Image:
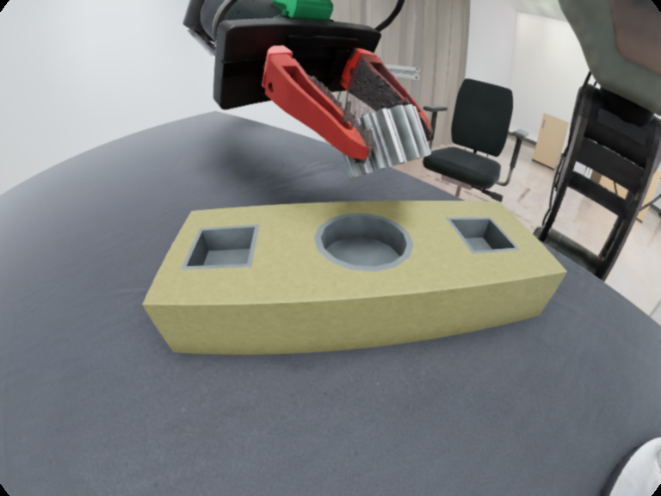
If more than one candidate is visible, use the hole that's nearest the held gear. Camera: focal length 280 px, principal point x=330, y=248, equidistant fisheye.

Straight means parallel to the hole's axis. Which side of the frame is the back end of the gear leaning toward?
Left
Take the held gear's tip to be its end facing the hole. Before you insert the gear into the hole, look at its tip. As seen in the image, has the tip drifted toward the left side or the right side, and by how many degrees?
The right side, 23 degrees
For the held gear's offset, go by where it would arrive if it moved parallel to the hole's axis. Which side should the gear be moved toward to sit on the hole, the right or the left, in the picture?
left
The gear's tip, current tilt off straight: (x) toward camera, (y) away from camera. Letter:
x
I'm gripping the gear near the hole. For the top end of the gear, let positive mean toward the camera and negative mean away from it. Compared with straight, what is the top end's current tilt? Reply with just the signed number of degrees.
-19
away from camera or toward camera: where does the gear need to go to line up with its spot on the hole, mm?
toward camera, 13 mm
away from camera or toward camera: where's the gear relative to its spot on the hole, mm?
away from camera, 13 mm
